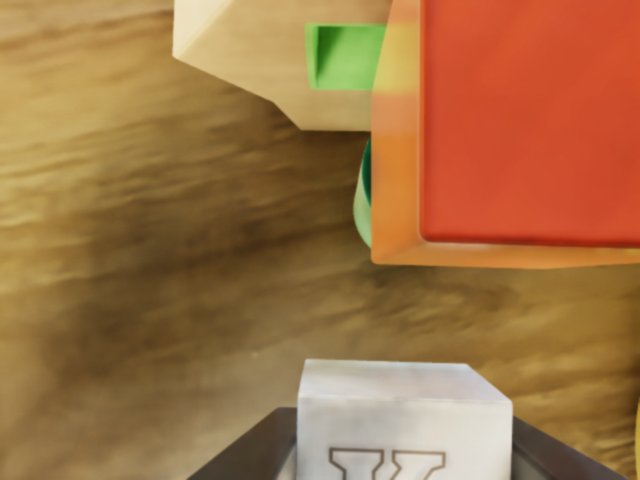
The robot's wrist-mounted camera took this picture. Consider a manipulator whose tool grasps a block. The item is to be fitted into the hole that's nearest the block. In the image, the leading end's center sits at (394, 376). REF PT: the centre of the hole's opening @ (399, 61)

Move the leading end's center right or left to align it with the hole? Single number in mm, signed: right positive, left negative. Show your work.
Leading end at (394, 376), hole at (399, 61)
Gap along the axis ≈ 55.1 mm
Pushed straight in, it lands at (397, 43)
Its miss has a component of 2.6 px left
Scale that way ≈ 5.77 px/mm
Offset = 2.6 / 5.77 = 0.5 mm
So: 0.5

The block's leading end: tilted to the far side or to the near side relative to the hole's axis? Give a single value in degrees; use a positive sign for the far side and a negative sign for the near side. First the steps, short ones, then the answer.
If it were straight, the block would be seen about 97° from end-on
It's seen about 101° from end-on
Its back end leans 101 - 97 = 4° to the far side, so its leading end points to the near side
So: -4

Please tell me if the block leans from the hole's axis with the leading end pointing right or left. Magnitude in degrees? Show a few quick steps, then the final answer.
Leading end at (394, 376)
10 mm back along its center line: (392, 438)
If it were straight, that would be at (393, 439)
The difference has a component of 1.0 px left
At about 6.28 px/mm, that's 1.0 / 6.28 = 0.2 mm
Its back end leans asin(0.2 / 10) = 1° that way, so its leading end points right
So: 1° right

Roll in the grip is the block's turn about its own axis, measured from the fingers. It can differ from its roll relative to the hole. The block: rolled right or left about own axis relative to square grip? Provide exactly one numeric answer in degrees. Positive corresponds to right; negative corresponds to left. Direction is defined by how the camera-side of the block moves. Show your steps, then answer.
Across its leading end, its midline runs from (301, 373) to (487, 379)
Square in the fingers, that would run from (301, 373) to (487, 379)
So it's rolled about 0°
So: 0

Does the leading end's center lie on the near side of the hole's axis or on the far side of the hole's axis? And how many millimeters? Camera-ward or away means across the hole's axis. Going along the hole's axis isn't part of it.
8.8 mm to the near side

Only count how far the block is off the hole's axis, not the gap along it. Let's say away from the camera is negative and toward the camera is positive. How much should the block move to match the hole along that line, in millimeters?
-8.8 mm
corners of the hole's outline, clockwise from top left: (310, 25), (510, 27), (468, 89), (315, 87)
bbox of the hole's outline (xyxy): [310, 25, 510, 89]
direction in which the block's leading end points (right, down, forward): [0.03, -1.00, 0.02]
